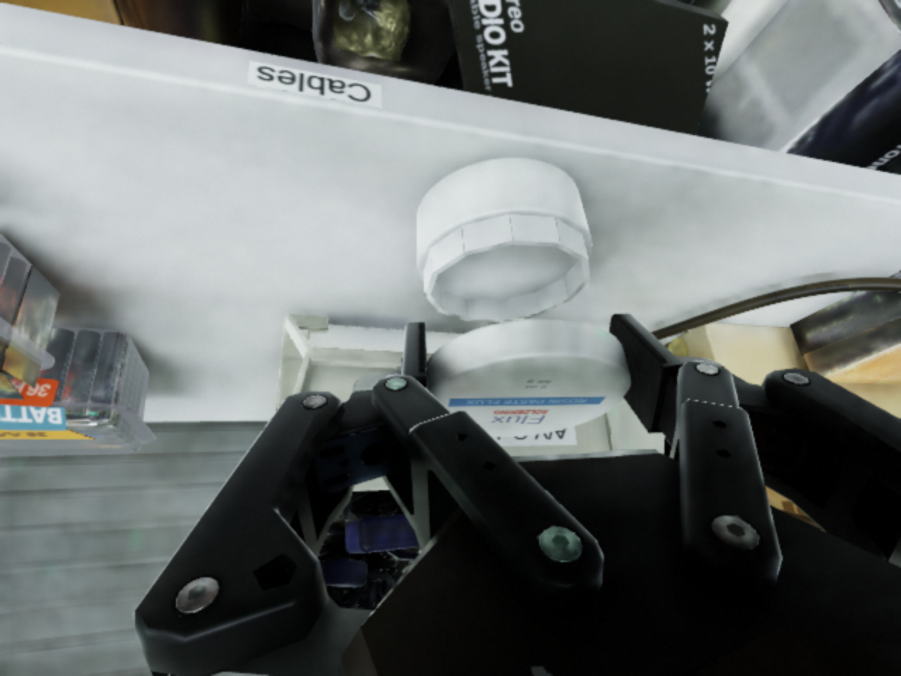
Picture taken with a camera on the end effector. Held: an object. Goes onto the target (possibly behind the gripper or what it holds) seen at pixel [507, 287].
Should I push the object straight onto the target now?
No. Swing the object's back end 7 degrees farther from the camera, pivoting on its leading end. Then guide it straight on.

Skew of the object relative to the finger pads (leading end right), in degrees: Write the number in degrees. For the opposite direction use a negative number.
0
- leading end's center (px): (521, 368)
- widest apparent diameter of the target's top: 165 px
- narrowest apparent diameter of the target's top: 78 px
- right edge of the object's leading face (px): (622, 355)
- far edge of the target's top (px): (512, 320)
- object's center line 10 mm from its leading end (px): (525, 396)
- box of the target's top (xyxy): [426, 241, 590, 322]
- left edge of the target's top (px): (427, 300)
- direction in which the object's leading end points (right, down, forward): [-0.06, -0.86, 0.50]
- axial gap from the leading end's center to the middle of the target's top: 29.5 mm
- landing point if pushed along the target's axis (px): (509, 288)
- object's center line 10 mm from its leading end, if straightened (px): (525, 398)
